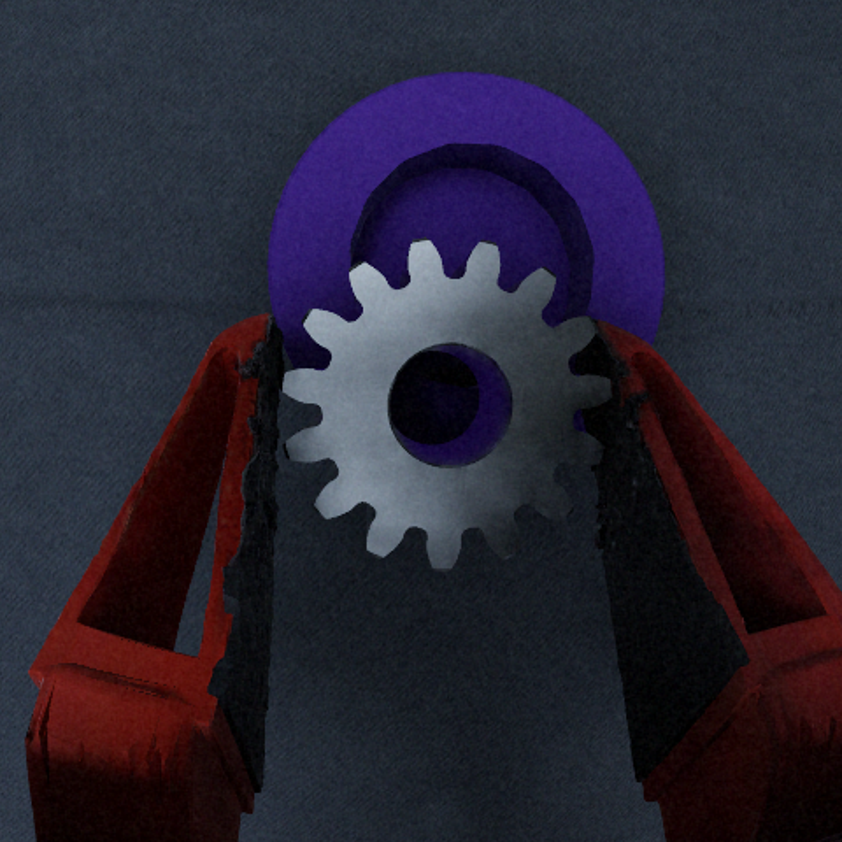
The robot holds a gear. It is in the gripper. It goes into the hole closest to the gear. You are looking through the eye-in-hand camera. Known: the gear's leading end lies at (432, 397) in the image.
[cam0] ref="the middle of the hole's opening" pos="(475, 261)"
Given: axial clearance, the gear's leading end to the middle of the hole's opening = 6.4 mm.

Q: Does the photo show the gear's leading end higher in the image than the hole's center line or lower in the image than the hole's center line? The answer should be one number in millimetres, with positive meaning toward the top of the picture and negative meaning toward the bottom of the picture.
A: -22.7
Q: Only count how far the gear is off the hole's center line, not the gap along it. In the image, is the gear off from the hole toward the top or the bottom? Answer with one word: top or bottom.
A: bottom
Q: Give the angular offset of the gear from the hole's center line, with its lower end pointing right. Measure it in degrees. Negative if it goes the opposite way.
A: 1
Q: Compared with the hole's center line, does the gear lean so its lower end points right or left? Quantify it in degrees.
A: right, 1°
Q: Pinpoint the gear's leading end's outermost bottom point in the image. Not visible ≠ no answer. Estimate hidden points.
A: (432, 528)
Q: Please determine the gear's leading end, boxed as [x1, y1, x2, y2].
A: [299, 266, 560, 527]
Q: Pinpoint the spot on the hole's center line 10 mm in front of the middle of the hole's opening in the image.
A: (484, 251)
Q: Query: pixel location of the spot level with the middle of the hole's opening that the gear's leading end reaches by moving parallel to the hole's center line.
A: (428, 396)
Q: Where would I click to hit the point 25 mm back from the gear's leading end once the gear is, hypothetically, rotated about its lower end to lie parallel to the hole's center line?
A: (452, 402)
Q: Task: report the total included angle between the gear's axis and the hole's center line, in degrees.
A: 1°
